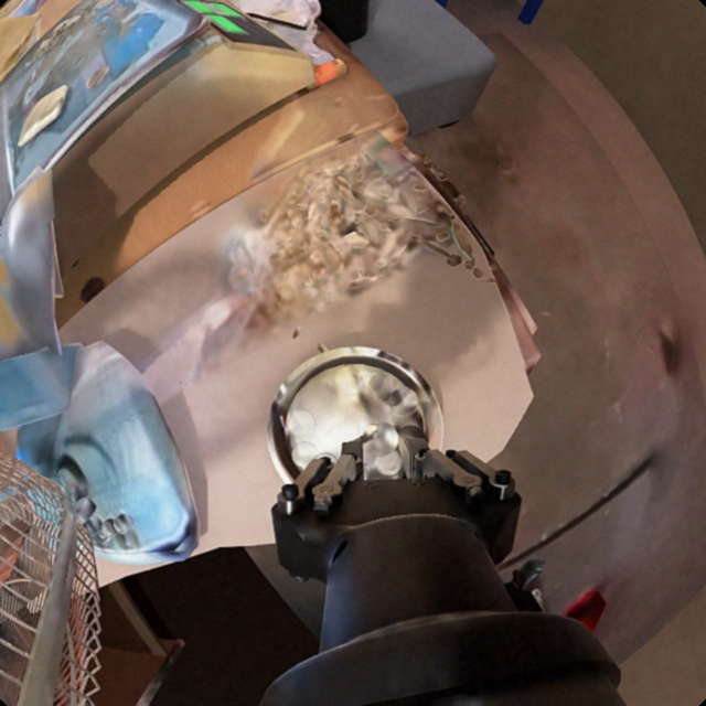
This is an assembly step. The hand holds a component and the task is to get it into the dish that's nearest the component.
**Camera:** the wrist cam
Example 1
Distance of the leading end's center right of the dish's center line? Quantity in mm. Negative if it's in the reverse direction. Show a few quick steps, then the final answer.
Leading end at (380,439), dish at (355,436)
Gap along the axis ≈ 49.1 mm
Pushed straight in, it lands at (375,423)
Its miss has a component of 19.9 px right
Scale that way ≈ 1.21 px/mm
Offset = 19.9 / 1.21 = 16.4 mm
Final answer: 16.4
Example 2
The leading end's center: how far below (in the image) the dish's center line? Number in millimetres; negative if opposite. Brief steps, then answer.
Leading end at (380,439), dish at (355,436)
Gap along the axis ≈ 49.1 mm
Pushed straight in, it lands at (375,423)
Its miss has a component of 13.2 px up in the image
Scale that way ≈ 1.17 px/mm
Offset = 13.2 / 1.17 = 11.3 mm
Final answer: -11.3
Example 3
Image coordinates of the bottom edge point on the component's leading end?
(379,456)
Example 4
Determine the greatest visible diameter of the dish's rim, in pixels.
164 px
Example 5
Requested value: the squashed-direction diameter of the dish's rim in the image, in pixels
157 px
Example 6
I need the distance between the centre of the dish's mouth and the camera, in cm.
28.4 cm
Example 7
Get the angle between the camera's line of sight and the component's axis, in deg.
19°
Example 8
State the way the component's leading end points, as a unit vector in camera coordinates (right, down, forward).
[0.00, -0.06, 1.00]
